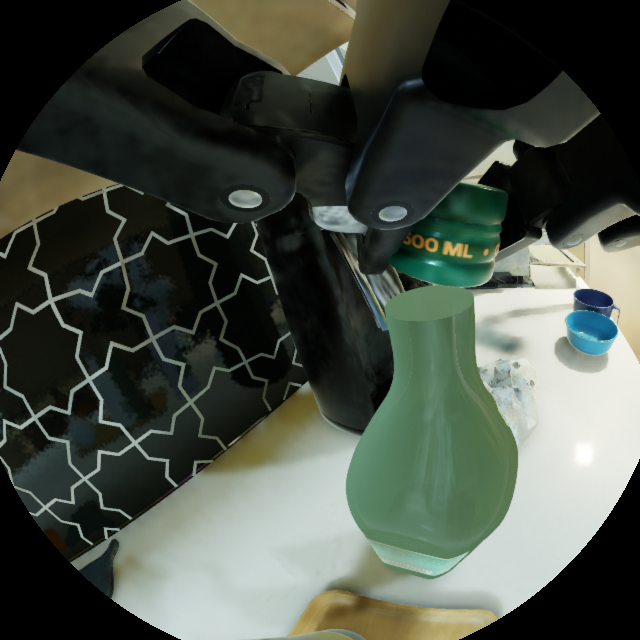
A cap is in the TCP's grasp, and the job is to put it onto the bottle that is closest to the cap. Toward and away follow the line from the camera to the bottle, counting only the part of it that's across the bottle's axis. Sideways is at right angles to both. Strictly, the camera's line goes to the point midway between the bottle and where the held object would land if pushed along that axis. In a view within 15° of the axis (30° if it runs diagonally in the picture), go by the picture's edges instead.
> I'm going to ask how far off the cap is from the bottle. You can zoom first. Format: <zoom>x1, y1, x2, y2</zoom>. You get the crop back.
<zoom>360, 190, 550, 380</zoom>
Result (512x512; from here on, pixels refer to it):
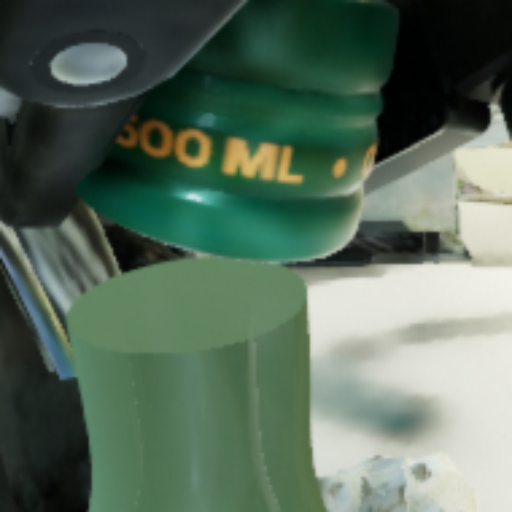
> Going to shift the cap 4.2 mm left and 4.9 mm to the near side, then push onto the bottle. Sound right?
No. Swing the cap's top 18° left and 9° to the far side, pivoting on its leading end. Then make that move, and guide it straight on.
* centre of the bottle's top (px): (185, 297)
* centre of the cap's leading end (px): (210, 195)
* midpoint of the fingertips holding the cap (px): (151, 152)
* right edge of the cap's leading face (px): (347, 220)
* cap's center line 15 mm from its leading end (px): (229, 52)
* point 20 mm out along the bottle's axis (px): (148, 99)
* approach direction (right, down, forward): [0.29, 0.90, 0.34]
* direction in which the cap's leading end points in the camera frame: [0.06, 0.81, 0.59]
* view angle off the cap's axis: 70°
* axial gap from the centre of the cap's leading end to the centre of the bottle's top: 8.9 mm
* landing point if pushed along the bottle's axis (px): (222, 276)
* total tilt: 20°
